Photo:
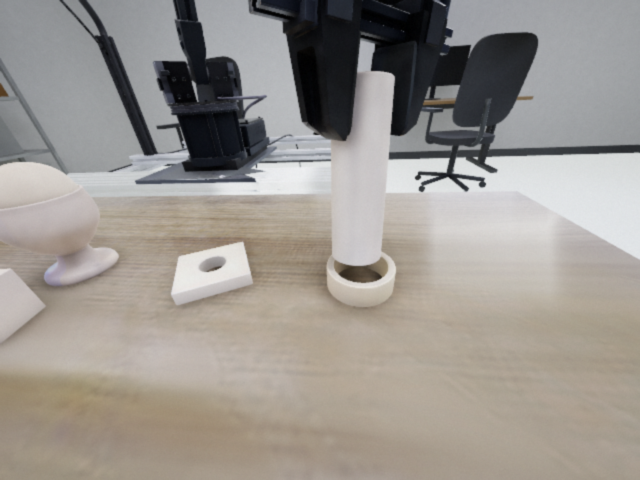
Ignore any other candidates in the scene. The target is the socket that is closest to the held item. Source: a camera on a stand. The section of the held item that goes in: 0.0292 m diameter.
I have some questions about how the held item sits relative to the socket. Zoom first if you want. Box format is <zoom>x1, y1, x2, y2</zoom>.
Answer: <zoom>260, 20, 540, 300</zoom>
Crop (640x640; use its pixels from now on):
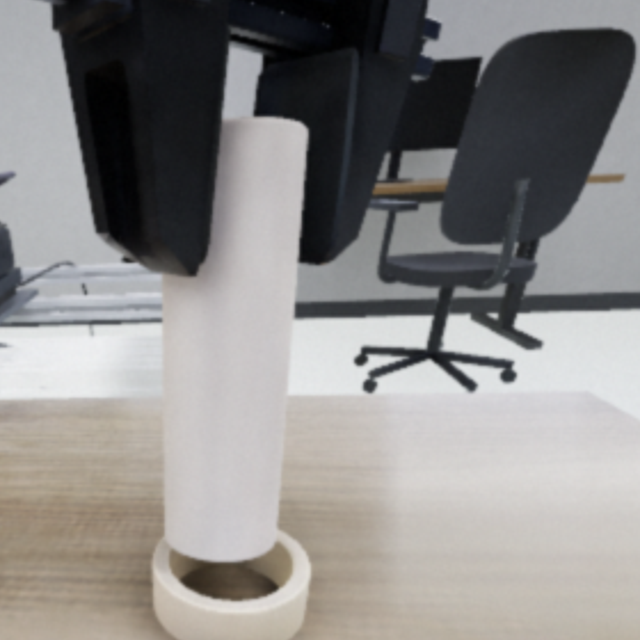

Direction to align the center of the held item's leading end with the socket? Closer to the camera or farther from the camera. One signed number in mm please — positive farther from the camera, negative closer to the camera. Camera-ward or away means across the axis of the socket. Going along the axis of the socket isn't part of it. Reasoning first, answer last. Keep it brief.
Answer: Leading end at (219, 535), socket at (229, 557)
Gap along the axis ≈ 4.3 mm
Pushed straight in, it lands at (219, 548)
Its miss has a component of 8.4 px farther from the camera
Scale that way ≈ 2.24 px/mm
Offset = 8.4 / 2.24 = 3.8 mm
Answer: -3.8

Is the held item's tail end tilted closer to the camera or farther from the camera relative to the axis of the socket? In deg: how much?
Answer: Farther, 8°

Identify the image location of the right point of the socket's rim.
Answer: (294, 561)

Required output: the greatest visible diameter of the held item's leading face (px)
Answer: 111 px

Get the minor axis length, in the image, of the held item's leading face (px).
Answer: 49 px

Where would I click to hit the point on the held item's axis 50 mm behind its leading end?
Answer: (225, 340)

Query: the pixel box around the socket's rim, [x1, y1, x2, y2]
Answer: [167, 523, 294, 599]

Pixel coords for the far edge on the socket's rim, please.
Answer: (230, 523)

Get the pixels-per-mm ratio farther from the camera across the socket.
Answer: 2.3

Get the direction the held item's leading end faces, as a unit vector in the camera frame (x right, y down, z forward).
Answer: [0.03, 0.92, 0.39]

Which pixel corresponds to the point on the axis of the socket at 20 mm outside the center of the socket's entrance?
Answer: (233, 491)

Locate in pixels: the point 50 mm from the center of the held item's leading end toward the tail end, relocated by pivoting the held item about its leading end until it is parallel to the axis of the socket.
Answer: (226, 346)

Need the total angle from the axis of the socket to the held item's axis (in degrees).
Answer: 8°
